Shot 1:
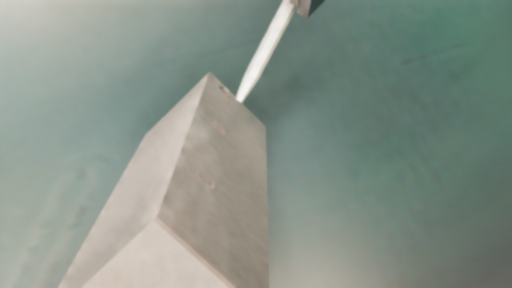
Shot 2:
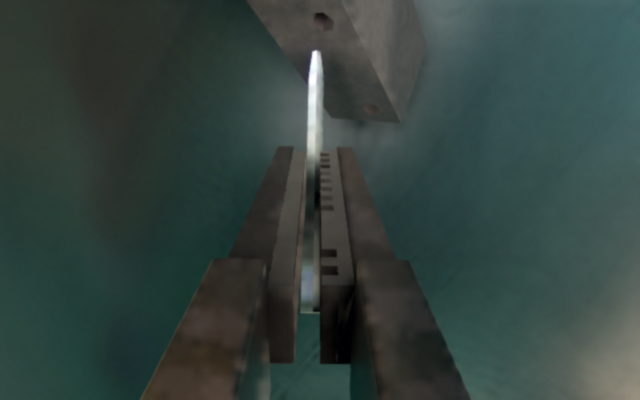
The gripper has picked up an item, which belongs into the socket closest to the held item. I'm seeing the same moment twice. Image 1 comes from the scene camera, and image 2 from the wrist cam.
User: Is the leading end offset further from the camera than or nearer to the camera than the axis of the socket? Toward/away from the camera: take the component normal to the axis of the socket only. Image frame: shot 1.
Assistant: Further
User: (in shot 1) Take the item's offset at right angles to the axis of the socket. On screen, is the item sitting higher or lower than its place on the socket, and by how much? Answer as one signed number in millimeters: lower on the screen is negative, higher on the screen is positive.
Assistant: +1.5 mm
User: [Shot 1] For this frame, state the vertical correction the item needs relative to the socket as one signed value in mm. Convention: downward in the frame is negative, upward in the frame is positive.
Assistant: -1.5 mm
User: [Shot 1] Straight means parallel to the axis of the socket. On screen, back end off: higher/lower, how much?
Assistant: Higher, 18°
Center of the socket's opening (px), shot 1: [218, 127]
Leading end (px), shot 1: [238, 100]
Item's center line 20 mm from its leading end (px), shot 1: [271, 39]
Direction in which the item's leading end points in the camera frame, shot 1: [-0.47, 0.87, 0.16]
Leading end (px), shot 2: [316, 53]
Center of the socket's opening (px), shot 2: [322, 22]
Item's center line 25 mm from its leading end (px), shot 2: [315, 138]
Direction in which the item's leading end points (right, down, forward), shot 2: [0.01, -0.95, 0.30]
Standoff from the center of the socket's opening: 9.7 mm
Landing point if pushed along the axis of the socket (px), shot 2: [328, 24]
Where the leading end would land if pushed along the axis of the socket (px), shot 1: [215, 123]
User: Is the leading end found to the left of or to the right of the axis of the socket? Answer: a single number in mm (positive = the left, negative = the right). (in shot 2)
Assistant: -1.6
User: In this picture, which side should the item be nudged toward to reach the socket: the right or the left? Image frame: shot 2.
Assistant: It should be nudged toward the left.
